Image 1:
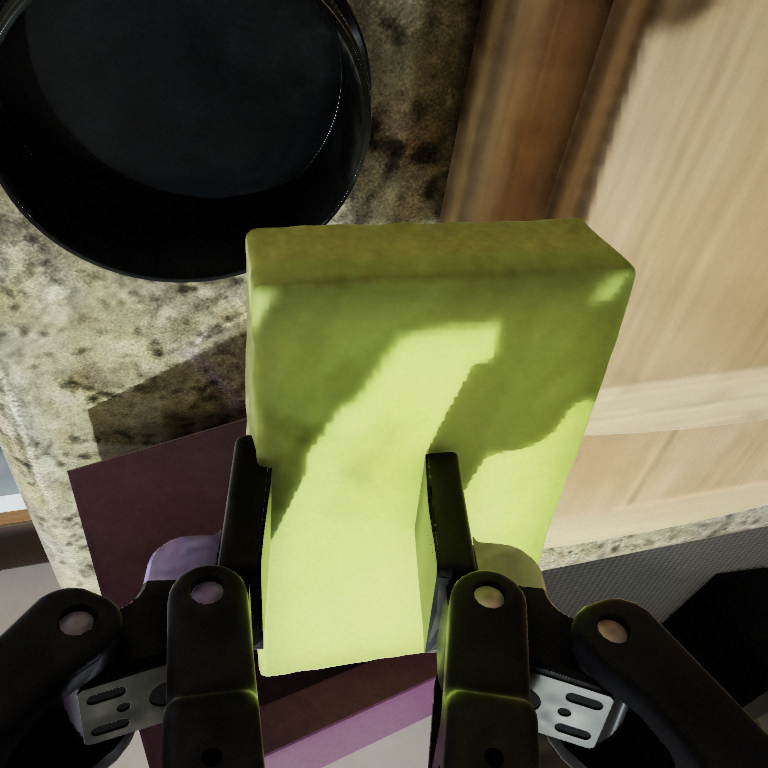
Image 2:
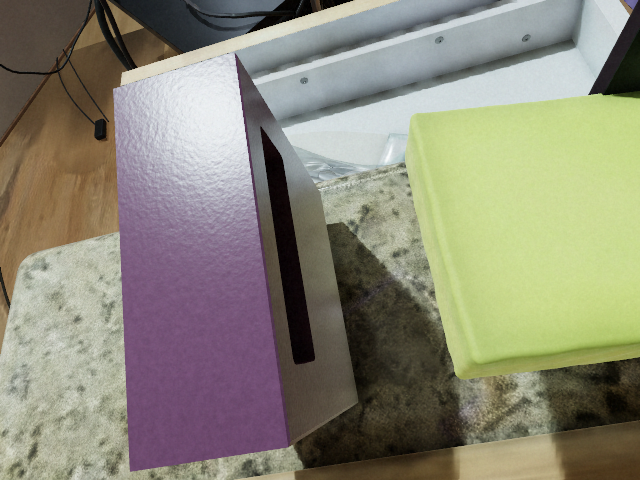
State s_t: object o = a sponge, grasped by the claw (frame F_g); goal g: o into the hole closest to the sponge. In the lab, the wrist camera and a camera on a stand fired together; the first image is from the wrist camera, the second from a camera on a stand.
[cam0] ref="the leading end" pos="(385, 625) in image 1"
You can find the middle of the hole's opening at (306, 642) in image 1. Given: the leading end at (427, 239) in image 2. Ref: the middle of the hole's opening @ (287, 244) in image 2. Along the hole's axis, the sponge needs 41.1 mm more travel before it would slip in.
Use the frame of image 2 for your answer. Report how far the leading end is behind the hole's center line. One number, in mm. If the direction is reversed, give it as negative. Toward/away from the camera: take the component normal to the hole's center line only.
-22.4
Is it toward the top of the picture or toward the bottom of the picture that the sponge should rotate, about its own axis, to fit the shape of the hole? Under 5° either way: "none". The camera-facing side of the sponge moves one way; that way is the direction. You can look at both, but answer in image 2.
Down
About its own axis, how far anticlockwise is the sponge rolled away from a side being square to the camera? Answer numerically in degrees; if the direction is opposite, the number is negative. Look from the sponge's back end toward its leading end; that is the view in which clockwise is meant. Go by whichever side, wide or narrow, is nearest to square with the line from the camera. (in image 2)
-27.7
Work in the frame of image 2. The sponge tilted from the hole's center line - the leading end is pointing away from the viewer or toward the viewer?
Toward
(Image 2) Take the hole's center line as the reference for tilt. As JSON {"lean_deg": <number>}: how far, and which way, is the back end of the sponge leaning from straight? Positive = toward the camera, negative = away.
{"lean_deg": -8.3}
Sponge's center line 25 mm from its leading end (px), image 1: (394, 566)
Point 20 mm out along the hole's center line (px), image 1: (309, 614)
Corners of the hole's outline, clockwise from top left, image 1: (177, 649), (392, 564), (429, 635), (204, 733)
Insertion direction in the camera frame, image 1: [-0.11, 0.65, 0.75]
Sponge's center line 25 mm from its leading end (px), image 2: (525, 228)
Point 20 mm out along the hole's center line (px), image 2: (348, 230)
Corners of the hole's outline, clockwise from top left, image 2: (258, 121), (283, 157), (316, 363), (293, 364)
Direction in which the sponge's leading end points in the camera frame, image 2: [-0.99, 0.12, 0.02]
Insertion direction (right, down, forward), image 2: [-0.96, 0.22, 0.16]
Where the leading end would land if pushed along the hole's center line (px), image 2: (274, 273)
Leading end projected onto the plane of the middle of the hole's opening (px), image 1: (370, 682)
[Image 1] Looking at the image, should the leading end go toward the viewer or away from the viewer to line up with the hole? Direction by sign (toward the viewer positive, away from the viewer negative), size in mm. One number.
-9.3
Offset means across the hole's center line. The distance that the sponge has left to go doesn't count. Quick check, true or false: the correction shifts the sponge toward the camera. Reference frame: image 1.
False
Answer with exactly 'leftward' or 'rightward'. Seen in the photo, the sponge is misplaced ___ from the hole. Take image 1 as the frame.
rightward
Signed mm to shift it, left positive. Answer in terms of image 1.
21.7 mm
